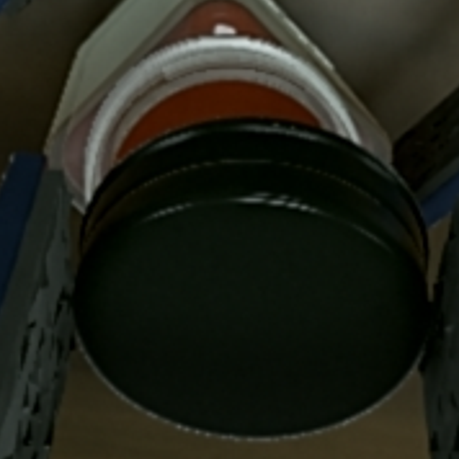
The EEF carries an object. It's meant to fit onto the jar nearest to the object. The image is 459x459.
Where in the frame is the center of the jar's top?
[227, 200]
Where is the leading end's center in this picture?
[252, 255]
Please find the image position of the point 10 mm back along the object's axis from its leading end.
[249, 315]
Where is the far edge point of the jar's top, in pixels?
[257, 322]
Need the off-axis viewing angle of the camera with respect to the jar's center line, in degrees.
17.7°
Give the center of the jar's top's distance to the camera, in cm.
14.5 cm
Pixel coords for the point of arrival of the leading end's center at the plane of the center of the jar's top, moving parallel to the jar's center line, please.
[242, 218]
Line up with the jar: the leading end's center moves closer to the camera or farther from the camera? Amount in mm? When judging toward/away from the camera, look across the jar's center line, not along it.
Closer, 2.9 mm
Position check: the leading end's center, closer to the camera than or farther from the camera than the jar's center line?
Farther
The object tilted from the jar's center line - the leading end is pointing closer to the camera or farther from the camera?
Closer
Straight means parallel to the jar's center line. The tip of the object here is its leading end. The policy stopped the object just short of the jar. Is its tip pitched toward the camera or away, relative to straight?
Its tip is pitched toward the camera.
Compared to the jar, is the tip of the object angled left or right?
Right.
